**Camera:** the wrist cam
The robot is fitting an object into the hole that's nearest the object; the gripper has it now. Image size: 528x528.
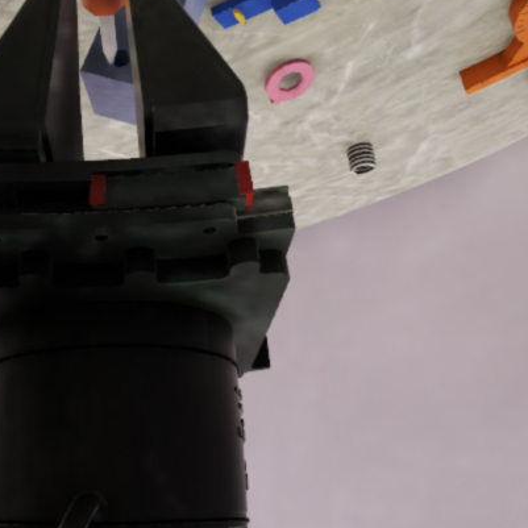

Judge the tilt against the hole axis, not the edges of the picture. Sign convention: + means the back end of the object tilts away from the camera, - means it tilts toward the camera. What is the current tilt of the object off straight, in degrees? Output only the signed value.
-5.2

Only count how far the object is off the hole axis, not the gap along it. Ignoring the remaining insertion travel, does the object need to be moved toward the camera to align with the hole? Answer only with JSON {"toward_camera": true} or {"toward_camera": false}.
{"toward_camera": false}

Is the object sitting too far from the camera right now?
No

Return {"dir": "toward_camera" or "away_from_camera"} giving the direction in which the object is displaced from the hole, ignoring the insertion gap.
{"dir": "toward_camera"}

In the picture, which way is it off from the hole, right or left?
left

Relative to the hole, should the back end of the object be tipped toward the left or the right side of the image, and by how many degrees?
Toward the left side, 3.6 degrees

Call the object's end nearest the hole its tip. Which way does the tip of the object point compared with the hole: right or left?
Left

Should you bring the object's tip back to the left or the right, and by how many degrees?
The right, 3.6°
